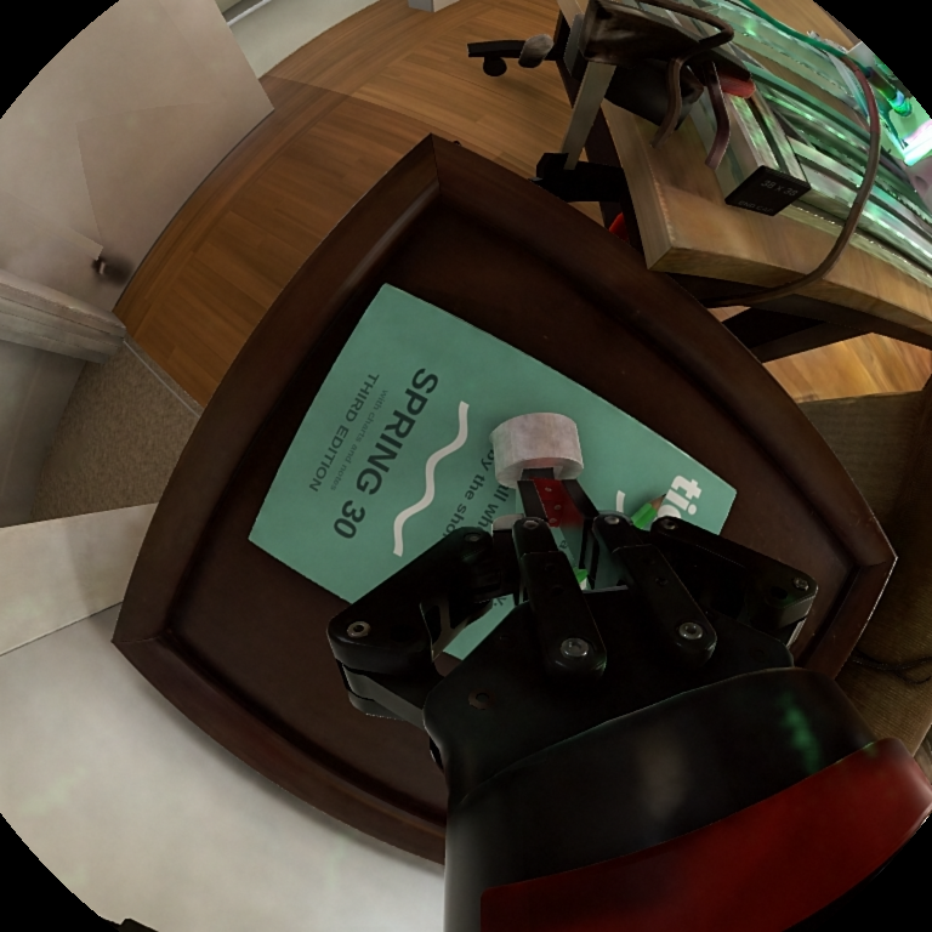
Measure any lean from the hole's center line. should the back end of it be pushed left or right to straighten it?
left

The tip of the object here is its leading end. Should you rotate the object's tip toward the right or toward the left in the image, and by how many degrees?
Toward the right, 5°

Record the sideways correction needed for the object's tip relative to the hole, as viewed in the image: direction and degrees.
Right, 5°

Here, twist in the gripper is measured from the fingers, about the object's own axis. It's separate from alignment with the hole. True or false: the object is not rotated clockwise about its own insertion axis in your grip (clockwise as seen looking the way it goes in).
False

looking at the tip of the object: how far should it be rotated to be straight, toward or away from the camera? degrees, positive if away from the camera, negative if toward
-31°

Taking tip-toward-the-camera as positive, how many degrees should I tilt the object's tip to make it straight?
31 degrees

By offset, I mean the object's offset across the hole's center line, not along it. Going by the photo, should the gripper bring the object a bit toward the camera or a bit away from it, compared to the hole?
A bit toward the camera, 9.0 mm.

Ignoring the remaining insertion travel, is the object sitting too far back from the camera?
Yes.

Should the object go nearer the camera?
Yes

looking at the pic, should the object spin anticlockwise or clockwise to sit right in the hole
anticlockwise
